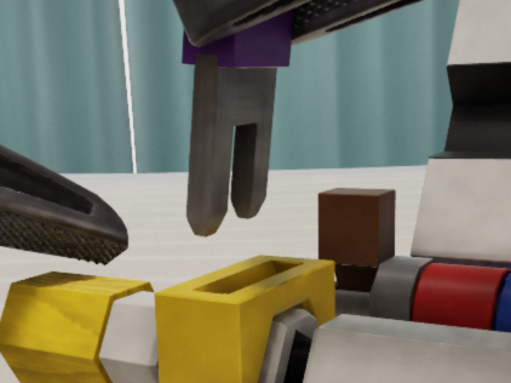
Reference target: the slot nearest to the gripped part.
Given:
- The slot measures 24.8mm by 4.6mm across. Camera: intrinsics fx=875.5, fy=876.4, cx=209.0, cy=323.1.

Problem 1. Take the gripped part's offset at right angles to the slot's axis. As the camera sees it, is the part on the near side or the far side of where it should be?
the far side
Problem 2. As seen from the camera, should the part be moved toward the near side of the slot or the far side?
near
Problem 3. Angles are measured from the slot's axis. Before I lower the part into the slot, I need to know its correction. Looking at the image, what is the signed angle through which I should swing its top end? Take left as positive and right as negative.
6°
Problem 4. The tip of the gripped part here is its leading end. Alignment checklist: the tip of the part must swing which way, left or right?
right
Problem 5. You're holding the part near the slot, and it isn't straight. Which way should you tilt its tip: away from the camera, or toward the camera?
toward
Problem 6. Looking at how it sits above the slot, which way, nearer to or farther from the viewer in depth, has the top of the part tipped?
Toward the viewer
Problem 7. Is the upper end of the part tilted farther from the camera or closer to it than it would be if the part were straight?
closer
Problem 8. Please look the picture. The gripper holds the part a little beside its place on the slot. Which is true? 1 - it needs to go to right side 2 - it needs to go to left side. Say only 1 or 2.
1
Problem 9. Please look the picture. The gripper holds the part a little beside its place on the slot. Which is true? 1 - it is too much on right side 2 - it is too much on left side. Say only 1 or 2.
2
